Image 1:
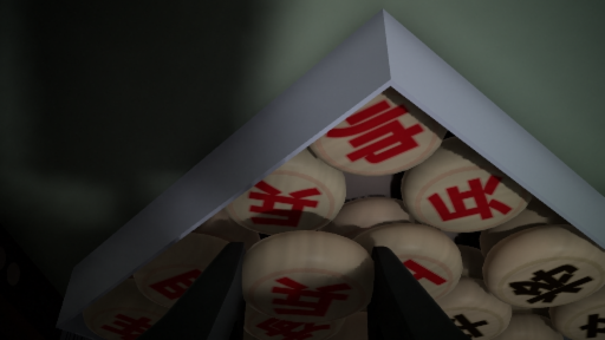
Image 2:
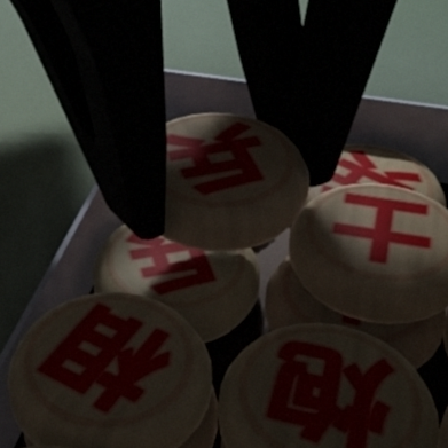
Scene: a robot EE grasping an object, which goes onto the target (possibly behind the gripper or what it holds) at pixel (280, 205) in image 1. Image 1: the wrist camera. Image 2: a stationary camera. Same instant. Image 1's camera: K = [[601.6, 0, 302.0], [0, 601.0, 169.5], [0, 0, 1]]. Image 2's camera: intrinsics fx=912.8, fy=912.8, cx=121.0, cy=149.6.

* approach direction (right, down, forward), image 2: [0.04, 0.81, 0.59]
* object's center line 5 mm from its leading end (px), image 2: (217, 173)

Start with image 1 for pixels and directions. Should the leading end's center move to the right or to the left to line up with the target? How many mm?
5.7 mm left

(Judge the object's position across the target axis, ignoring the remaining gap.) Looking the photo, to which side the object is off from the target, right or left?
Right
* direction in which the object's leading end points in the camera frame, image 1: [0.02, -0.78, 0.63]
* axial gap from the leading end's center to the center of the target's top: 11.5 mm
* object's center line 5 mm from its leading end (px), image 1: (307, 283)
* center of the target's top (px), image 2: (175, 256)
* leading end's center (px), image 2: (216, 199)
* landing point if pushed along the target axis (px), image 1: (308, 213)
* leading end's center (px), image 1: (307, 260)
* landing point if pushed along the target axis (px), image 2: (214, 255)
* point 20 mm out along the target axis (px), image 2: (175, 155)

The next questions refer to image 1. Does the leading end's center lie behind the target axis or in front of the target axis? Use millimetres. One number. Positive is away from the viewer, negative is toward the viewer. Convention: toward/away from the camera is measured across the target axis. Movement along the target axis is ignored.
2.4

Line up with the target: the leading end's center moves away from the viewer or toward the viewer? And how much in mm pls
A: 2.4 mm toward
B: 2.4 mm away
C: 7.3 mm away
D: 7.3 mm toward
A
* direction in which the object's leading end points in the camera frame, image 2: [0.04, 0.79, 0.61]
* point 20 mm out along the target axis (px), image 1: (276, 293)
